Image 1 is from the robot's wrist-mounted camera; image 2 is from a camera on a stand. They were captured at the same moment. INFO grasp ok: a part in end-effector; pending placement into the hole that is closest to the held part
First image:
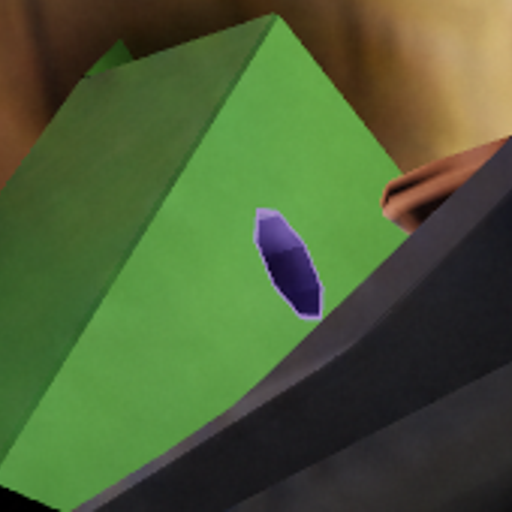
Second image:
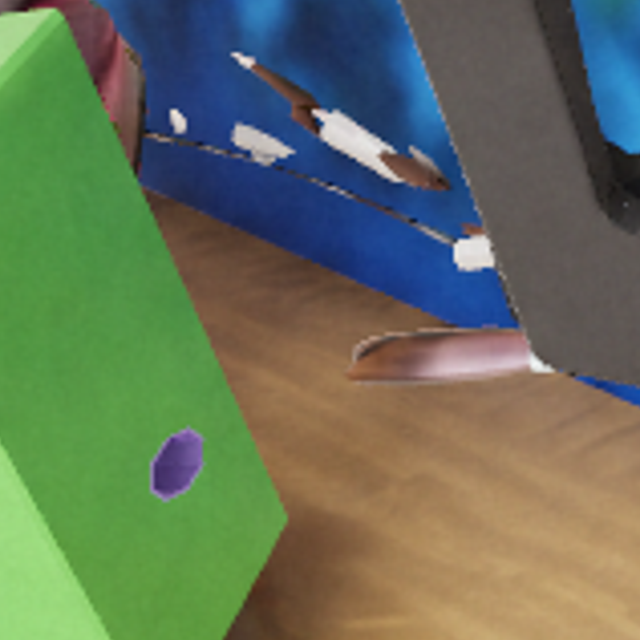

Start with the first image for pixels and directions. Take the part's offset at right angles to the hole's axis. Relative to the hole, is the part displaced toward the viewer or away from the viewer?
Toward the viewer
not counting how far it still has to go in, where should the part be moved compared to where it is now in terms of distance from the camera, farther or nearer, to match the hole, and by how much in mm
farther, 7.9 mm
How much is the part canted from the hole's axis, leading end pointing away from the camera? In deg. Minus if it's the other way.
0.6
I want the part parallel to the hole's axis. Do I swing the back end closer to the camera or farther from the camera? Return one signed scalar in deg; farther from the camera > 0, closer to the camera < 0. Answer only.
0.6
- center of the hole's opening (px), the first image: (289, 264)
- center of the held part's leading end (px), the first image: (399, 235)
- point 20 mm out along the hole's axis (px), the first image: (501, 209)
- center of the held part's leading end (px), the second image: (346, 361)
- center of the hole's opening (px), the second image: (177, 464)
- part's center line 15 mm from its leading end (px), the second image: (517, 349)
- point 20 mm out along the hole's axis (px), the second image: (386, 454)
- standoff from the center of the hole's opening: 16.8 mm
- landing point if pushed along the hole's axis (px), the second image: (170, 372)
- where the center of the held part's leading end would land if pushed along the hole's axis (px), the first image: (217, 282)
